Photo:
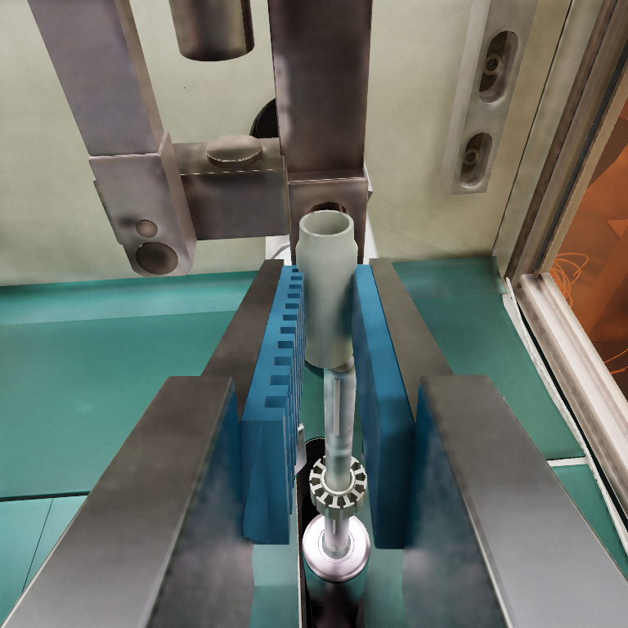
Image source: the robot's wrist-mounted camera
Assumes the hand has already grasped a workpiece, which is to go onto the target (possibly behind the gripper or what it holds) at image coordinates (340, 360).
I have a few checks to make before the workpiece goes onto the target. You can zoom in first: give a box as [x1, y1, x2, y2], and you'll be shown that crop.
[220, 190, 410, 380]
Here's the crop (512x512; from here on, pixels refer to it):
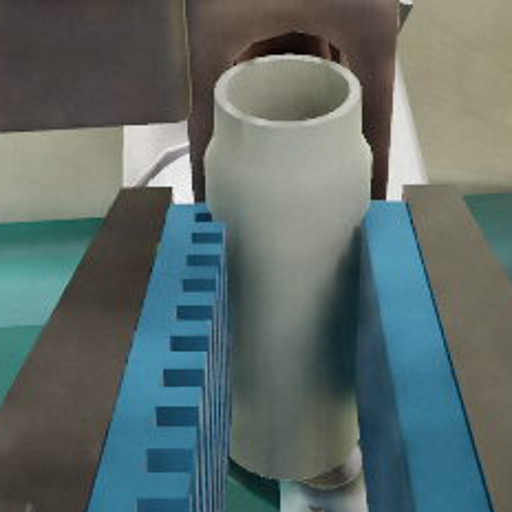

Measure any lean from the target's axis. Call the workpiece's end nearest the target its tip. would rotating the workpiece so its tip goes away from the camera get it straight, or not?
yes

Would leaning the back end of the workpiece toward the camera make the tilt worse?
No

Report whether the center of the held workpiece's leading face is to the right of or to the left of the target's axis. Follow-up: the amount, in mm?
Left, 2.9 mm

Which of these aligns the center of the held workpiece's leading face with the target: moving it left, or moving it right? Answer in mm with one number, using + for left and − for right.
-2.9

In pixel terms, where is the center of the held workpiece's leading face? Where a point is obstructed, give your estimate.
[289, 432]

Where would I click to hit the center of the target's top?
[325, 457]

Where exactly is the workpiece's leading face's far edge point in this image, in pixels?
[290, 385]

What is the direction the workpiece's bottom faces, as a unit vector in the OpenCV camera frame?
[0.02, 0.76, 0.65]

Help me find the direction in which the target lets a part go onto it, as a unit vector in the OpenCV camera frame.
[0.03, 0.69, 0.73]

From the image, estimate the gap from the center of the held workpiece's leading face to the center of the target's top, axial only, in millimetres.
3.1 mm

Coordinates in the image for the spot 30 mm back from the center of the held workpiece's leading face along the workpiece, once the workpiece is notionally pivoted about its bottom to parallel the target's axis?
[286, 126]

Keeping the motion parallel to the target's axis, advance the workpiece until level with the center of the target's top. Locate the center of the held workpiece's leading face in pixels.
[289, 456]
